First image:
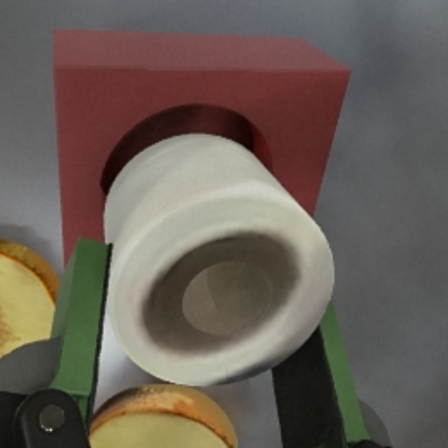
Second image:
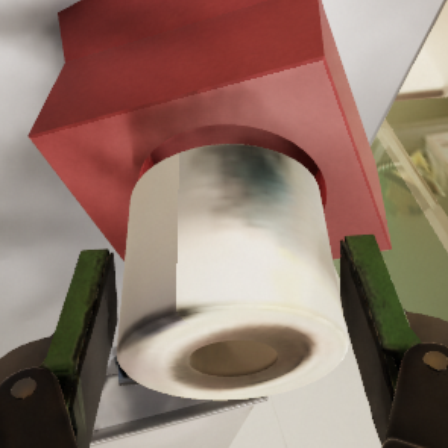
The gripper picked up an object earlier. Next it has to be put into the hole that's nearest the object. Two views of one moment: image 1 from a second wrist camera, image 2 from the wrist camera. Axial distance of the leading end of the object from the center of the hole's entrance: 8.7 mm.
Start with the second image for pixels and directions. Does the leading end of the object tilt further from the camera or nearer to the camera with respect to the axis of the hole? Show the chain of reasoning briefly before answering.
Leading end at (225, 203)
30 mm back along its center line: (230, 296)
If it were straight, that would be at (217, 289)
The difference has a component of 6.9 px further from the camera
At about 2.18 px/mm, that's 6.9 / 2.18 = 3.2 mm
Its back end leans asin(3.2 / 30) = 6° that way, so its leading end points nearer to the camera
So: Nearer
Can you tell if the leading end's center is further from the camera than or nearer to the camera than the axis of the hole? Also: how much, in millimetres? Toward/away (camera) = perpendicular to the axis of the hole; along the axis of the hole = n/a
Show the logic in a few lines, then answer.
The second image: leading end at (225, 203), hole at (231, 195)
The first image: leading end at (191, 216), hole at (189, 187)
Let g be the gap along the axis, d the offset away from the second image's camera, and s the offset to the right in the second image
s ≈ -1.7 mm
In the second image it looks 2.5 mm out along the axis: 0.74 g + 0.67 d = 2.5
In the first image it looks 9.0 mm out along the axis: 0.57 g - 0.53 d - 0.63 s = 9.0
Solving: g = 8.6 mm, d = -5.7 mm
So: Nearer, 5.7 mm
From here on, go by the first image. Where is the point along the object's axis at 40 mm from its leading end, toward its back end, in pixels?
(220, 284)
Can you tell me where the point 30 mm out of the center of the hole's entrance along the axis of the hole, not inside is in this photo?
(213, 240)
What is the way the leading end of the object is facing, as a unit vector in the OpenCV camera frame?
[-0.19, -0.39, 0.90]
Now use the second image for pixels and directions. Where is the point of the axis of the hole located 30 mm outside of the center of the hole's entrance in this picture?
(225, 274)
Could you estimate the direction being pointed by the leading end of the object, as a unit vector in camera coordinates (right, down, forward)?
[-0.04, -0.69, 0.73]
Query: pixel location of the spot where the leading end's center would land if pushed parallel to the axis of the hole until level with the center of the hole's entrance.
(227, 182)
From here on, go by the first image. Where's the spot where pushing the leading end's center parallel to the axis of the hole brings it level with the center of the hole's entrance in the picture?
(185, 201)
